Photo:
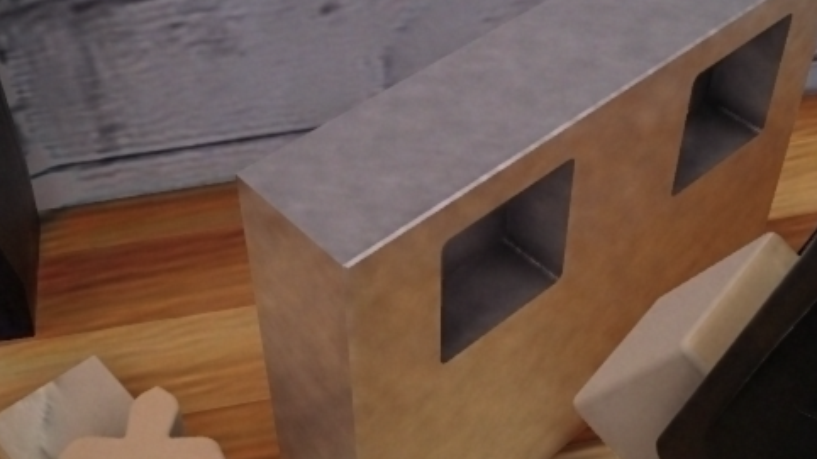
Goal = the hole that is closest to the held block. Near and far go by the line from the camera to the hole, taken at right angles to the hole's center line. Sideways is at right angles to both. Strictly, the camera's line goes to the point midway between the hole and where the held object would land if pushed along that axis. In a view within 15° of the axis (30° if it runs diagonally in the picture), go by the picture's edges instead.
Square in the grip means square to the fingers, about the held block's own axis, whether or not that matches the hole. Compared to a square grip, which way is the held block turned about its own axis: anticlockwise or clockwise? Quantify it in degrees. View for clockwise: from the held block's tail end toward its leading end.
0°
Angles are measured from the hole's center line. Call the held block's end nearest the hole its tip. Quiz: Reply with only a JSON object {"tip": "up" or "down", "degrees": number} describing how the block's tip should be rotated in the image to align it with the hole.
{"tip": "down", "degrees": 11}
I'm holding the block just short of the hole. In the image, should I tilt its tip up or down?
Down
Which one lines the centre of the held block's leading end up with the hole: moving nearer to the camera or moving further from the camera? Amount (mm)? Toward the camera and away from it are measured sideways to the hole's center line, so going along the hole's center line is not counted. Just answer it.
6.6 mm further
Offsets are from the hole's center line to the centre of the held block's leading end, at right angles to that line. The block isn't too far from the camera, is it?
No, it isn't.
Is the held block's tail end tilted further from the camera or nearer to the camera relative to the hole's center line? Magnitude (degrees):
30° further
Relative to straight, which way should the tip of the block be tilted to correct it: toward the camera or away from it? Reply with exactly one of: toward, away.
away
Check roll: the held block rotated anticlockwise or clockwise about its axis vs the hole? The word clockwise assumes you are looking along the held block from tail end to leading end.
clockwise
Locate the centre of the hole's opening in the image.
(507, 262)
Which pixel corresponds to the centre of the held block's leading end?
(669, 316)
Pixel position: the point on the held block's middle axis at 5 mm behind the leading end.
(691, 340)
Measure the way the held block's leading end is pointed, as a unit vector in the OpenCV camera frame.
[-0.67, -0.74, 0.08]
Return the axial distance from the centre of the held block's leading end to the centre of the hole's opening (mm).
31.3
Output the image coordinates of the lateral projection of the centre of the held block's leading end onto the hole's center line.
(647, 369)
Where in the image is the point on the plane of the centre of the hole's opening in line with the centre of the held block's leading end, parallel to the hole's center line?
(522, 211)
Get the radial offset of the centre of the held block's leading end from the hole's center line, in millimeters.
10.9
